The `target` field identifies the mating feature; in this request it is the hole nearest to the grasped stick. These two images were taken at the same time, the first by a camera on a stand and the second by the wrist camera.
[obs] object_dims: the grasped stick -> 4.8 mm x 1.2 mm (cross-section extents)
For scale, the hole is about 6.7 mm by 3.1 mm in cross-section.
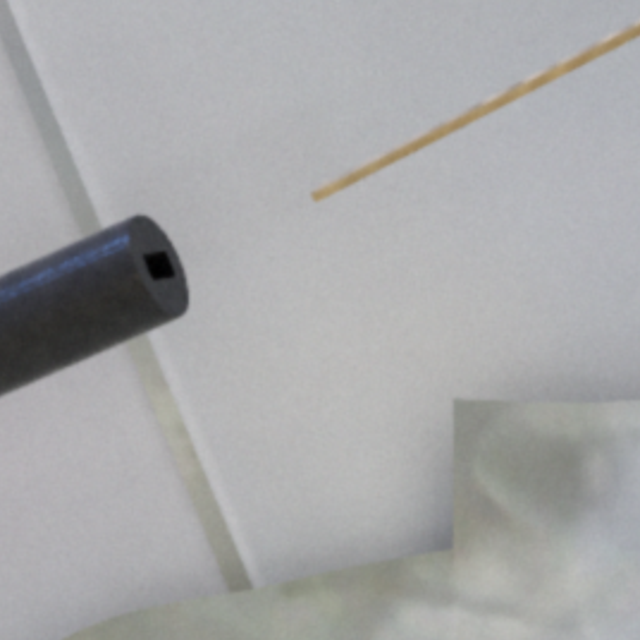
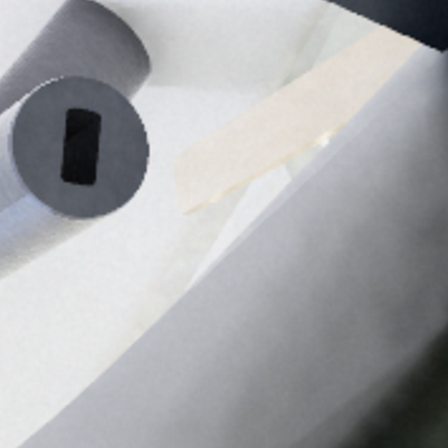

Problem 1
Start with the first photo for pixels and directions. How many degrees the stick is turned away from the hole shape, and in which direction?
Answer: 13° counterclockwise
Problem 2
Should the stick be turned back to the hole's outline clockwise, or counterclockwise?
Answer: clockwise
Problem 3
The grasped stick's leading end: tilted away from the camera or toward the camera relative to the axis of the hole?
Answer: Away
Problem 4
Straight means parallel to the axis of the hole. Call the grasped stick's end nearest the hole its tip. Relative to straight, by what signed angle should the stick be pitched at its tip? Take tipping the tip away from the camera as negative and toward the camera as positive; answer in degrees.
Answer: +2°
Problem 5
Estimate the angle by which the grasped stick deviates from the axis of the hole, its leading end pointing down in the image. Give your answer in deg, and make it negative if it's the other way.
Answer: 3
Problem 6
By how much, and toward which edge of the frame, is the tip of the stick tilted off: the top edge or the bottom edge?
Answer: 3° toward the bottom edge
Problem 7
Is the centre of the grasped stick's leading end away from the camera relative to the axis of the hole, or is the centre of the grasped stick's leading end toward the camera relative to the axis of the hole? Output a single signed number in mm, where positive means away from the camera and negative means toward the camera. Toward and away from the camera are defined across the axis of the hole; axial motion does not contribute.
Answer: -8.5
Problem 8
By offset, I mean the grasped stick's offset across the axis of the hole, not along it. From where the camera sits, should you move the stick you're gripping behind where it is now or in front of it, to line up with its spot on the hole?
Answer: Behind
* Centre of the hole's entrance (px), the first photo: (159, 265)
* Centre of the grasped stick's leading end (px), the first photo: (317, 193)
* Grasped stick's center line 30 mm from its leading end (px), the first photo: (544, 76)
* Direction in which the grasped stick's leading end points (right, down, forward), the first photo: [-0.84, 0.42, 0.34]
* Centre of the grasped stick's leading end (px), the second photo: (182, 185)
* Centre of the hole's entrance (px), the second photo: (81, 146)
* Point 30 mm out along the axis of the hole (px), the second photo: (208, 60)
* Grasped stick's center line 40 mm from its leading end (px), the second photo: (371, 73)
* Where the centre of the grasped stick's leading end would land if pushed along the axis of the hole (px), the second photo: (81, 244)
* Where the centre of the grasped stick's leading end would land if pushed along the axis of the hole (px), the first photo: (131, 276)
